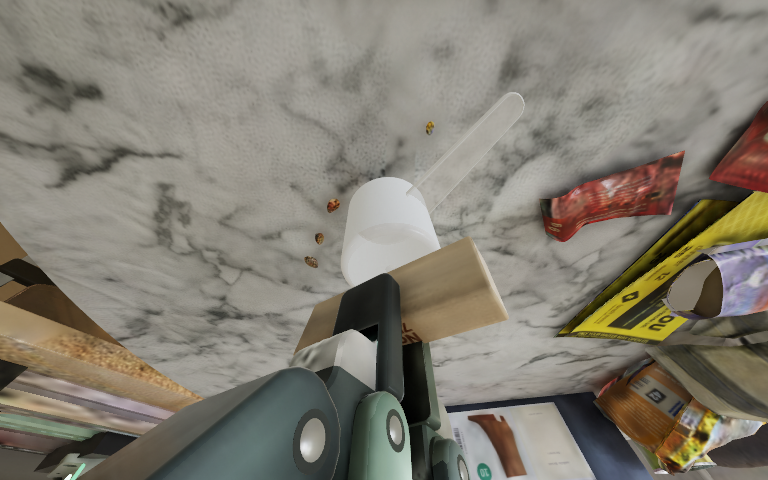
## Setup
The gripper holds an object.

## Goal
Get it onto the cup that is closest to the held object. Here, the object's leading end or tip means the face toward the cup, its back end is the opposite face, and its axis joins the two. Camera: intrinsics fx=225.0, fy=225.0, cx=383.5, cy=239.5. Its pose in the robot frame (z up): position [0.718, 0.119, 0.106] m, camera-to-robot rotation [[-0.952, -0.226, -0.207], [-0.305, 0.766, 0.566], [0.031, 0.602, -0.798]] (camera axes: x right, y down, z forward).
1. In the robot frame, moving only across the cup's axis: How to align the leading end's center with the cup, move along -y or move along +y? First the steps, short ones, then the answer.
Move right ≈ 1.3 mm, along [-0.93, -0.37, 0.00]
Move farther from the camera ≈ -2.9 mm, along [-0.37, 0.93, 0.00]
y: 1.3 × -0.37 + -2.9 × 0.93 = -3.2 mm
=> -y
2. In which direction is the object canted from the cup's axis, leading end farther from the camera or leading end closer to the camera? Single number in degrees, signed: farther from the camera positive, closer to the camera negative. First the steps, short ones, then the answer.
Leading end at (390, 286)
10 mm back along its center line: (388, 305)
If it were straight, that would be at (391, 306)
The difference has a component of 1.2 px closer to the camera
At about 1.64 px/mm, that's 1.2 / 1.64 = 0.7 mm
Its back end leans asin(0.7 / 10) = 4° that way, so its leading end points farther from the camera
=> 4
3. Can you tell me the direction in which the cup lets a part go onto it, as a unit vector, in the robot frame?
[0.00, 0.00, -1.00]
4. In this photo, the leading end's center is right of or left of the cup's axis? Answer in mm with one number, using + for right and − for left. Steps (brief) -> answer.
Leading end at (390, 286), cup at (391, 270)
Gap along the axis ≈ 6.1 mm
Pushed straight on, it lands at (389, 275)
Its miss has a component of 3.0 px left
Scale that way ≈ 2.31 px/mm
Offset = 3.0 / 2.31 = 1.3 mm
=> -1.3
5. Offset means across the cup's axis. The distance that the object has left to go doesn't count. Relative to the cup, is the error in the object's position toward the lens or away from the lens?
Away from the lens
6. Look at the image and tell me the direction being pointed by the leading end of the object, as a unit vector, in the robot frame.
[-0.14, 0.02, -0.99]
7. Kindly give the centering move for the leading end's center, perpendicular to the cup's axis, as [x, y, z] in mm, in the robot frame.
[-0.1, -3.1, 0.0]
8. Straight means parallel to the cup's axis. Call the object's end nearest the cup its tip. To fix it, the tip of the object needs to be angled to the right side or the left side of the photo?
It needs to be angled to the left side.
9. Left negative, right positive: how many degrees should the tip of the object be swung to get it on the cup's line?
-7°
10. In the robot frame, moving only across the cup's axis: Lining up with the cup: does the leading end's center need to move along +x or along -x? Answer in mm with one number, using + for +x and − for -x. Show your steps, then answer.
Move right ≈ 1.3 mm, along [-0.93, -0.37, 0.00]
Move farther from the camera ≈ -2.9 mm, along [-0.37, 0.93, 0.00]
x: 1.3 × -0.93 + -2.9 × -0.37 = -0.1 mm
=> -0.1
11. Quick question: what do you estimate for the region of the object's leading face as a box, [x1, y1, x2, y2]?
[314, 234, 486, 321]
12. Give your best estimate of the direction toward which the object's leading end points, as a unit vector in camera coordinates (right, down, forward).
[0.10, -0.55, 0.83]
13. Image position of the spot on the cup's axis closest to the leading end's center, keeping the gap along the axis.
(392, 281)
